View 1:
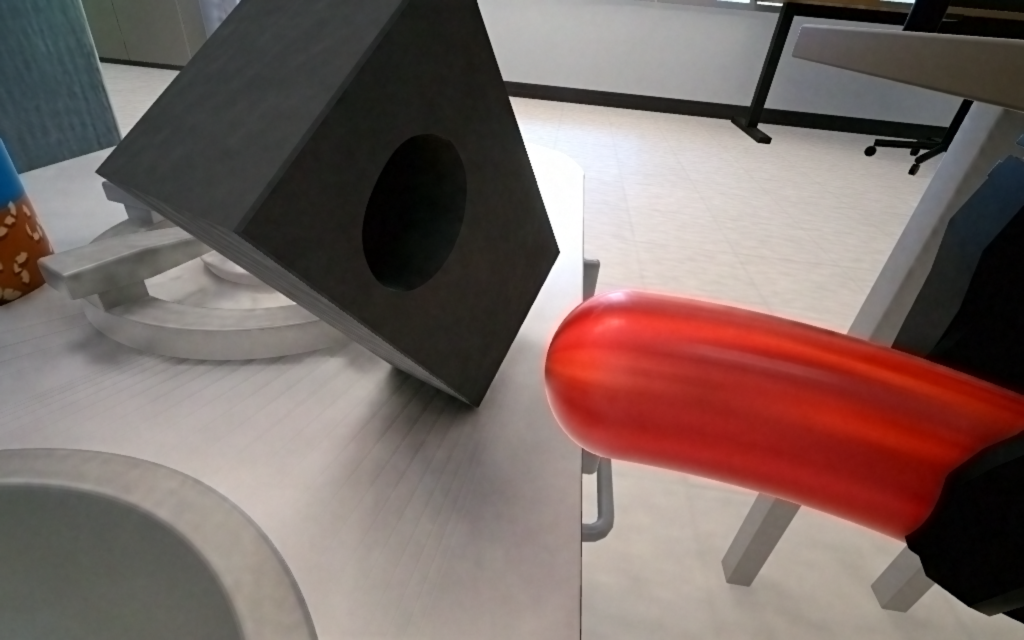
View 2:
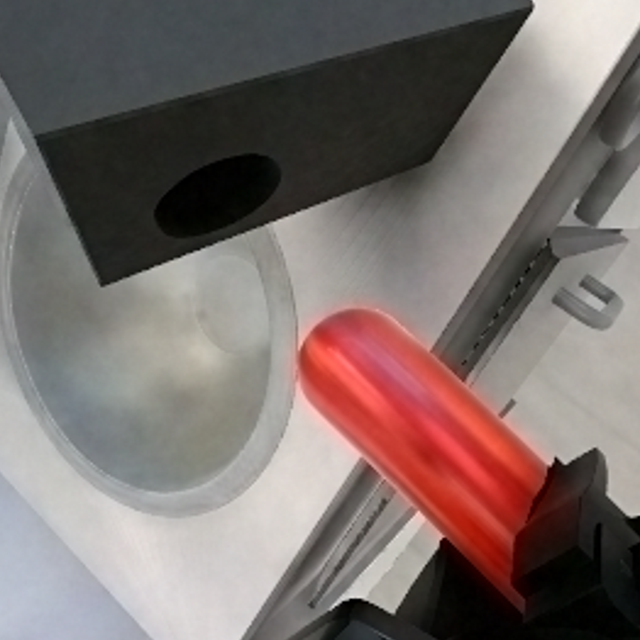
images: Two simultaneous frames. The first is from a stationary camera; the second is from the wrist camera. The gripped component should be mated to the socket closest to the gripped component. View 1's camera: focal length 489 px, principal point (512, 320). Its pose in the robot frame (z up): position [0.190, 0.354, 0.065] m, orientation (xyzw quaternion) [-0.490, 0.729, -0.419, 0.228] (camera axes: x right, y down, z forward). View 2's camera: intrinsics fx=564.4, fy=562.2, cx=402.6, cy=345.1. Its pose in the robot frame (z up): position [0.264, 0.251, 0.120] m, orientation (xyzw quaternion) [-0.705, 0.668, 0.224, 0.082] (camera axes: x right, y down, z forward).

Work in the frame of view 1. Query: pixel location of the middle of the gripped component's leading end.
(550, 343)
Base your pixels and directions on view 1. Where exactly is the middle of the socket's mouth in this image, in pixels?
(421, 215)
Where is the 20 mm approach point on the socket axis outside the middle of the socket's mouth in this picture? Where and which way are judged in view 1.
(519, 247)
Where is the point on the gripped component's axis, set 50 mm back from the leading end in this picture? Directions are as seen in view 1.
(873, 468)
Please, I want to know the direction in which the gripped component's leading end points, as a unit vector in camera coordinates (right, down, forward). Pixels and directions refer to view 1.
[-0.92, -0.36, 0.14]
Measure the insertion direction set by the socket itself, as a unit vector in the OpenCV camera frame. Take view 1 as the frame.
[-0.85, -0.34, 0.40]
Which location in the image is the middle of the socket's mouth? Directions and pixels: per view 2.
(220, 198)
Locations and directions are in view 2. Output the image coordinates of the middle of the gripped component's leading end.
(315, 326)
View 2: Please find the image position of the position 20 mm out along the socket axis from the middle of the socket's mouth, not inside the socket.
(269, 285)
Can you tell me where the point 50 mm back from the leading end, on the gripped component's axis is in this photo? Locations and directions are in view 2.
(482, 490)
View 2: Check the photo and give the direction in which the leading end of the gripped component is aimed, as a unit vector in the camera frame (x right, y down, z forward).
[-0.71, -0.70, 0.03]
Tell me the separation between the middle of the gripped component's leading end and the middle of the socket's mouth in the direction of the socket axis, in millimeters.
29.3 mm
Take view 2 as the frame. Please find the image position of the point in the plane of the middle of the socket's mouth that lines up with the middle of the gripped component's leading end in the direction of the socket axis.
(249, 211)
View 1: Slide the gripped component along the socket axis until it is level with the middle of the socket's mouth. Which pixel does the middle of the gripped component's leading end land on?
(408, 285)
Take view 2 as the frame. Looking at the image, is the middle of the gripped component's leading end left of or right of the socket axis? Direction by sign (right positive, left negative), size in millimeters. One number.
4.0
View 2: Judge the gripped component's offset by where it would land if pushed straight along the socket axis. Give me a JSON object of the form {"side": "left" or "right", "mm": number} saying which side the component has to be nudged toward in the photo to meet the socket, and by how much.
{"side": "left", "mm": 4.0}
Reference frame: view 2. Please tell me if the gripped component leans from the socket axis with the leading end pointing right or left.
left
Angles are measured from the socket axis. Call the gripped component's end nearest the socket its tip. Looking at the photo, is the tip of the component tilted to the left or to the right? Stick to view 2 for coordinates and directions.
To the left.
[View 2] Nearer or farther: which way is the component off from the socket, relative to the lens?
Farther
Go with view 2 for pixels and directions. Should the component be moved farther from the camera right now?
No
